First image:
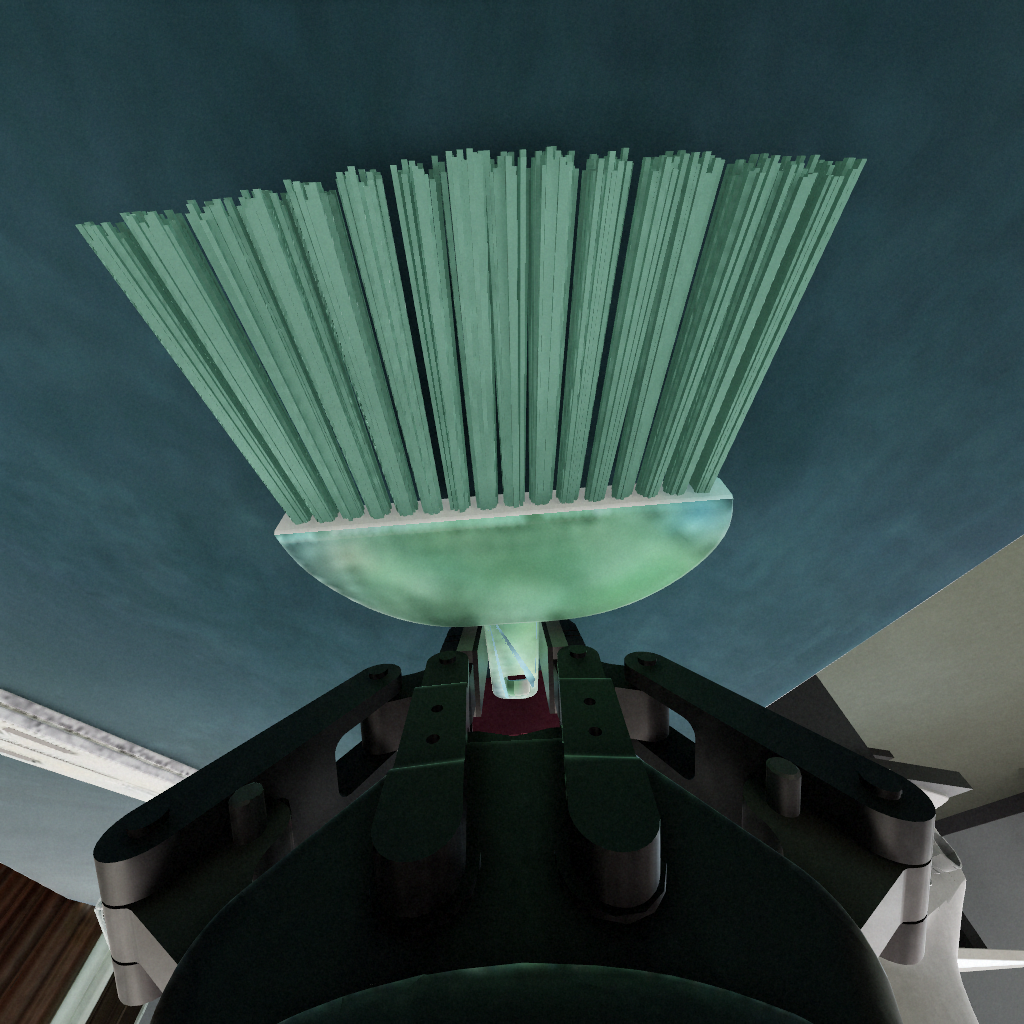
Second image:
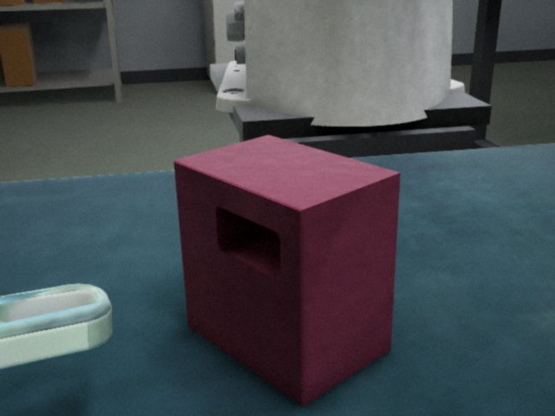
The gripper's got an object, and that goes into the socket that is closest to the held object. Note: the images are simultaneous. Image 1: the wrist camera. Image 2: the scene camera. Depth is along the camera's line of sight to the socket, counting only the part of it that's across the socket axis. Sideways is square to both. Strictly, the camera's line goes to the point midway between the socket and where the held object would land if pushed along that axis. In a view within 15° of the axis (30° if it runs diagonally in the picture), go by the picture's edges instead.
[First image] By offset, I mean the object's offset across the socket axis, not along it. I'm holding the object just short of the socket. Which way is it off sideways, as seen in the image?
Right.
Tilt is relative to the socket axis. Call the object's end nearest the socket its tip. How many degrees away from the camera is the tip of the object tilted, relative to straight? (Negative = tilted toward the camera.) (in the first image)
11°
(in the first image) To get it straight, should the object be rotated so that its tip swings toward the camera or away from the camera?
Toward the camera
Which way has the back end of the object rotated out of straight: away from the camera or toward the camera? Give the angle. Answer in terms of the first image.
Toward the camera, 11°
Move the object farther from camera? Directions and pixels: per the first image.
No
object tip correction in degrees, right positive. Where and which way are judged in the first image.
7
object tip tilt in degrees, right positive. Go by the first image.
-7
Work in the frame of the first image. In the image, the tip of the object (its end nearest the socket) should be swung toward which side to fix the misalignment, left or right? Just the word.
right
